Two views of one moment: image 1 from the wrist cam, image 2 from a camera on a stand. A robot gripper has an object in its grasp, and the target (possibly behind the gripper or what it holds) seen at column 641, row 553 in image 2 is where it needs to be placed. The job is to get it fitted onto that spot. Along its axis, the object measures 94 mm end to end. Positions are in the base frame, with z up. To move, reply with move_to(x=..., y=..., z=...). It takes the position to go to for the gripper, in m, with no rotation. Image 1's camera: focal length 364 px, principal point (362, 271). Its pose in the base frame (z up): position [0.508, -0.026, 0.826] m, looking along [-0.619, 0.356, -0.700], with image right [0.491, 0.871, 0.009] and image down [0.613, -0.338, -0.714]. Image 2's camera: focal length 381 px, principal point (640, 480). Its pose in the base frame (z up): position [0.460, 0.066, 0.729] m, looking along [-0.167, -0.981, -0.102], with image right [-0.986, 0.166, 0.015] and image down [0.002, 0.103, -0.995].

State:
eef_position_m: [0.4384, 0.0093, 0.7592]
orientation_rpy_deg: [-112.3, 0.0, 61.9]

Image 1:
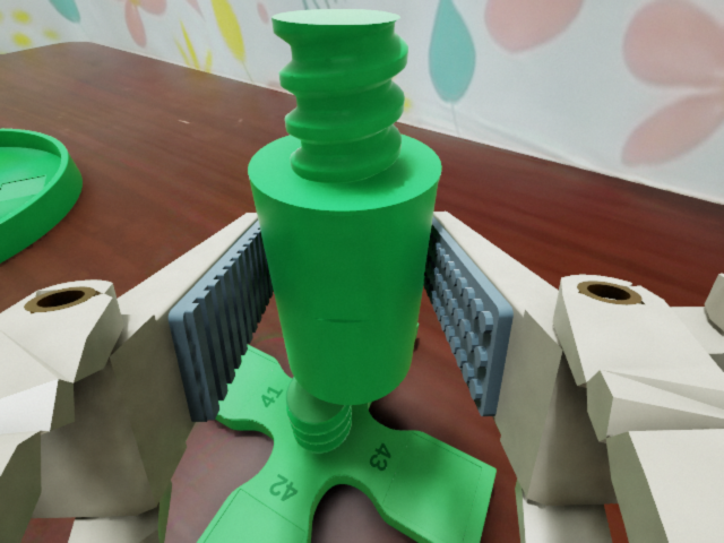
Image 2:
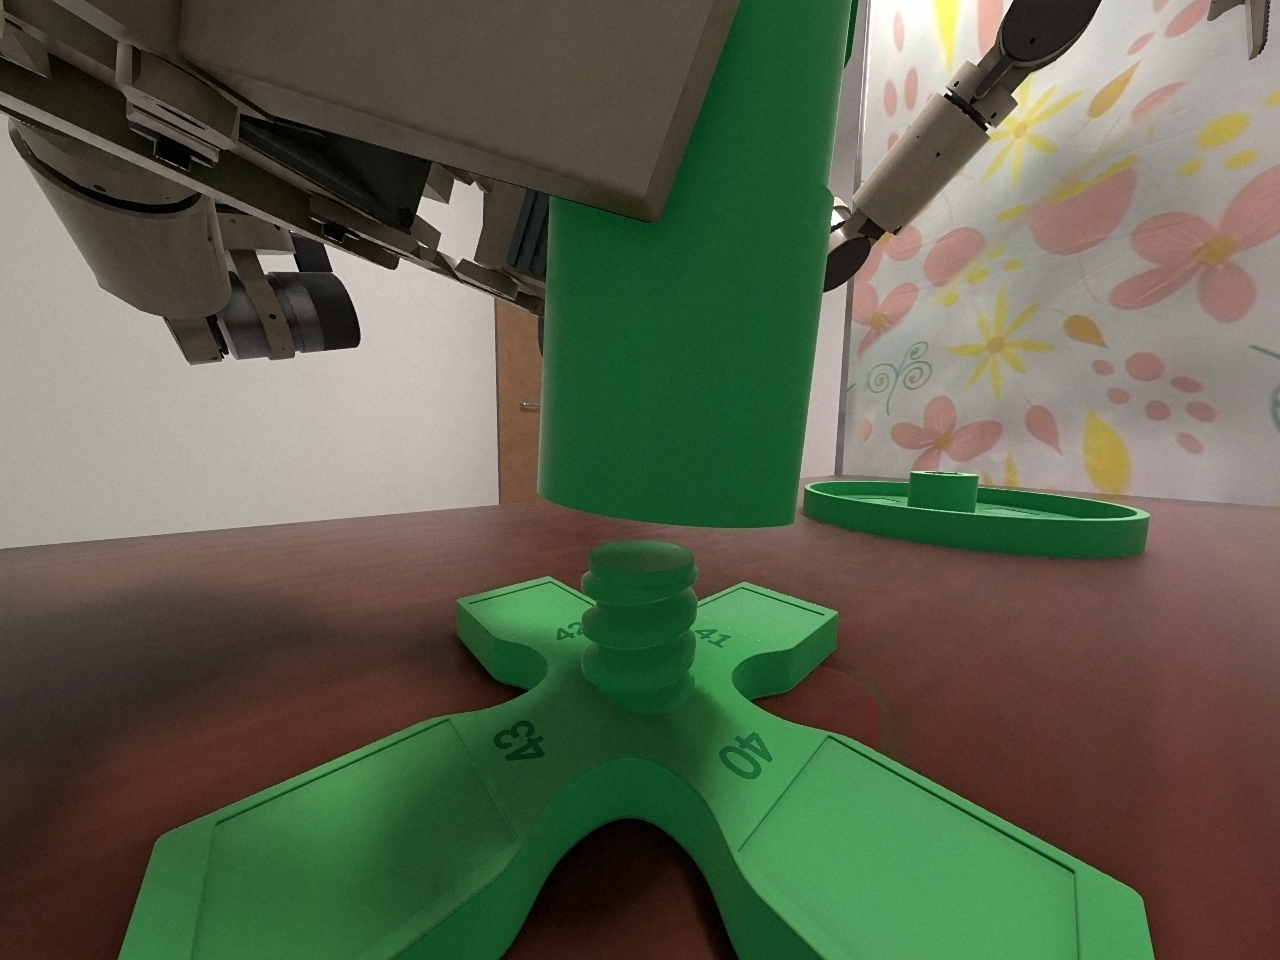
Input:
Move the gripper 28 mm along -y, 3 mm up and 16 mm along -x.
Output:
move_to(x=0.4224, y=-0.0187, z=0.7622)
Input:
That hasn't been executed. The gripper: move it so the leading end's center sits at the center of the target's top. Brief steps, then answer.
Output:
Now at [0.4384, 0.0093, 0.7592]
Move by [0.0021, -0.0148, -0.0141]
x: 0.4384 + 0.0021 = 0.4405
y: 0.0093 - 0.0148 = -0.0055
z: 0.7592 - 0.0141 = 0.7451
So: move_to(x=0.4405, y=-0.0055, z=0.7451)
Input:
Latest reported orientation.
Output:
[-112.3, 0.0, 61.9]
